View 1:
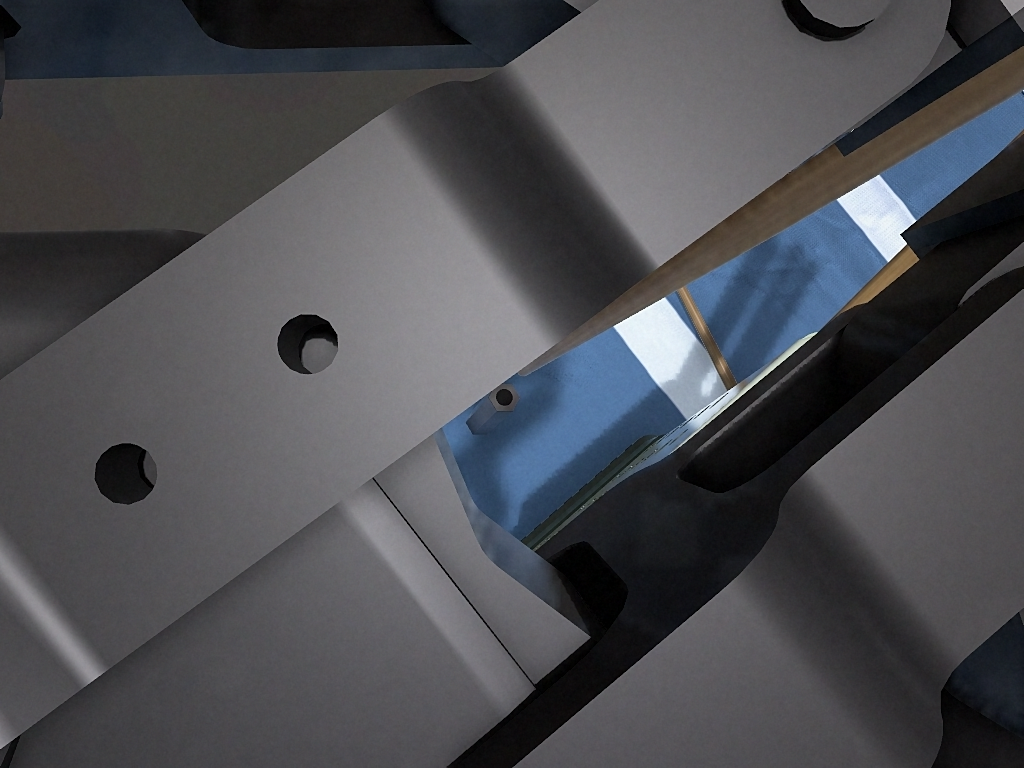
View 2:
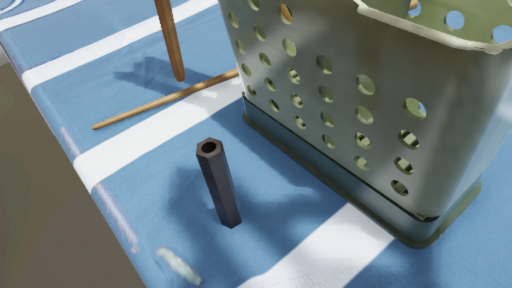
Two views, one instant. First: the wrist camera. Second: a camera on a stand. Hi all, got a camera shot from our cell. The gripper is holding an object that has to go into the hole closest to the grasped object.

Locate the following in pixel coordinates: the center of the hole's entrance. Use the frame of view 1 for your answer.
[504, 397]

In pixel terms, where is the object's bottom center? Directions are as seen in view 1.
[521, 371]

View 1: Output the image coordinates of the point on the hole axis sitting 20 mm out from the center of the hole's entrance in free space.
[515, 385]

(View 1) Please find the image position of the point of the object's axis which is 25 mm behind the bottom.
[540, 359]

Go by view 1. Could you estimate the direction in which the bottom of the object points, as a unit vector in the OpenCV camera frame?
[-0.22, 0.14, 0.97]

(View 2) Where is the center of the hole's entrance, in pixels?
[208, 147]

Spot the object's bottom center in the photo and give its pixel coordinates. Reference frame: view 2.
[181, 80]

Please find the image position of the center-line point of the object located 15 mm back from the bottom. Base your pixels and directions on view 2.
[171, 40]

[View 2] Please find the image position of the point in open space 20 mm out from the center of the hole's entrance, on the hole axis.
[196, 110]

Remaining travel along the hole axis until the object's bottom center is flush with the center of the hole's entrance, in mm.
34 mm

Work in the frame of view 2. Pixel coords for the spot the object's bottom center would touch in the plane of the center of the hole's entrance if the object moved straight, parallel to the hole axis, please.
[204, 149]

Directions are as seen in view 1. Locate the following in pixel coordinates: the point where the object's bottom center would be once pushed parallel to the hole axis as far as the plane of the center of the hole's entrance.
[501, 392]

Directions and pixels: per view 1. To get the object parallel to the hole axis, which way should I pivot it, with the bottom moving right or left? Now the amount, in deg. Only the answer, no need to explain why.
1.2° right

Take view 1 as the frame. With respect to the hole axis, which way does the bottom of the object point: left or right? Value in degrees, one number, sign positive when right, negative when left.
-1.2

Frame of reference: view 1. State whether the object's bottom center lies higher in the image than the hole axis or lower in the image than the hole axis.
higher

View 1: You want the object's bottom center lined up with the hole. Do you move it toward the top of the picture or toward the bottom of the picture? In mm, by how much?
2 mm down

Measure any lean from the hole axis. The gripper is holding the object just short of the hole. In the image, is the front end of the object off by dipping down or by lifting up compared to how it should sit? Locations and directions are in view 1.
up

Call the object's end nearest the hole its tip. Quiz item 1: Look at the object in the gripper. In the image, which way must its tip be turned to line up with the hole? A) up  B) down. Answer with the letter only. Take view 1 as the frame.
B
